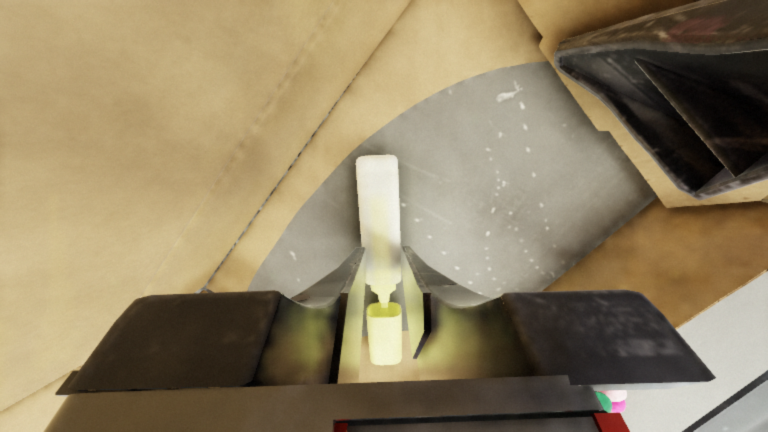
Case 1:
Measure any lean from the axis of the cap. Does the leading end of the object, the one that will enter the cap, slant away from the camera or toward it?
away

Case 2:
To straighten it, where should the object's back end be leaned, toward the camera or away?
It should be leaned away from the camera.
